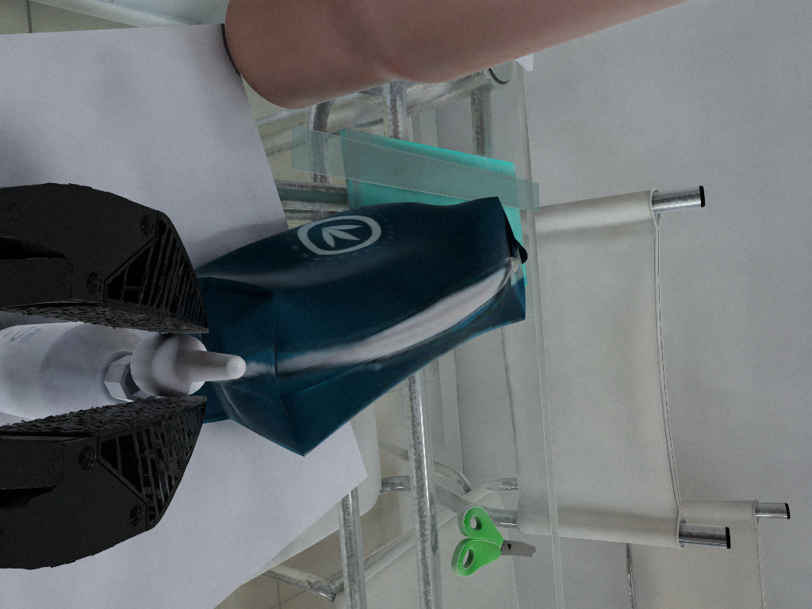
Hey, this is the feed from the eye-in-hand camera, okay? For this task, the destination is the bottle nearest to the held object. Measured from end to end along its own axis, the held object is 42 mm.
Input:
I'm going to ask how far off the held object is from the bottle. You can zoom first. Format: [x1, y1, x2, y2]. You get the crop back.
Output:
[60, 260, 240, 440]
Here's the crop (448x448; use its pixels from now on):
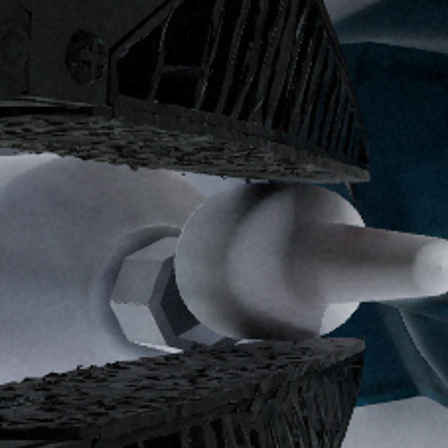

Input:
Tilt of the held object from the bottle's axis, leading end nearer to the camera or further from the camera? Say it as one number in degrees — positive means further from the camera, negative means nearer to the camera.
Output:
-1

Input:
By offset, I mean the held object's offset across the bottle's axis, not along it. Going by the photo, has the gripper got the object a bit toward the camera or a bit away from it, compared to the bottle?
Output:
A bit away from the camera, 3 mm.

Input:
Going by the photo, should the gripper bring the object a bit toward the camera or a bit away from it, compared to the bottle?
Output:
A bit toward the camera, 3 mm.

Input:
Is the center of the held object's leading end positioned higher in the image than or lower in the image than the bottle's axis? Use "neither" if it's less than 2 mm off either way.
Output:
Higher
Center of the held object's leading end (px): (247, 260)
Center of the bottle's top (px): (207, 298)
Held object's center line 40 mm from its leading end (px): (429, 266)
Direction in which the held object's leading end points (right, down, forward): [-0.75, 0.05, 0.66]
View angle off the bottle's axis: 25°
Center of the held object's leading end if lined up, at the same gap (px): (221, 299)
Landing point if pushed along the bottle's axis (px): (234, 259)
